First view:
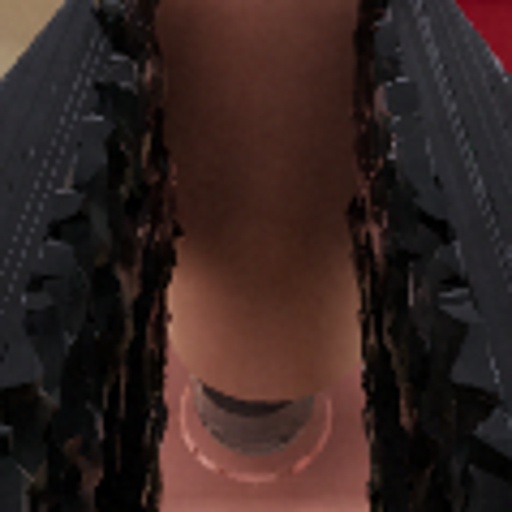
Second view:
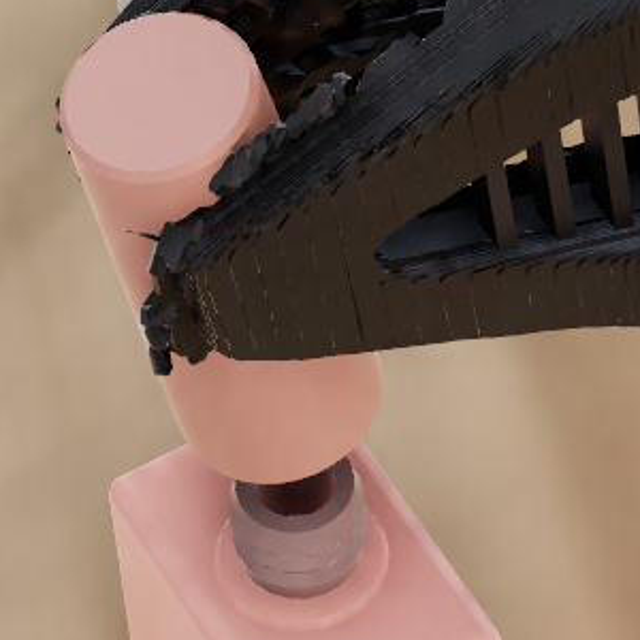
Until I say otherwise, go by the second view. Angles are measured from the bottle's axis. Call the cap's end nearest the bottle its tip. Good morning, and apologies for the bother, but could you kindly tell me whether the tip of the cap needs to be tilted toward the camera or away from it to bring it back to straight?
Toward
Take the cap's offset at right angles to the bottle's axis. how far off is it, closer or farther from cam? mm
farther, 1.9 mm
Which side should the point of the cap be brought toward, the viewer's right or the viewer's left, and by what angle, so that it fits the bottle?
The viewer's left, 9.0°
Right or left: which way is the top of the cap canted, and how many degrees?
Left, 9.0 degrees
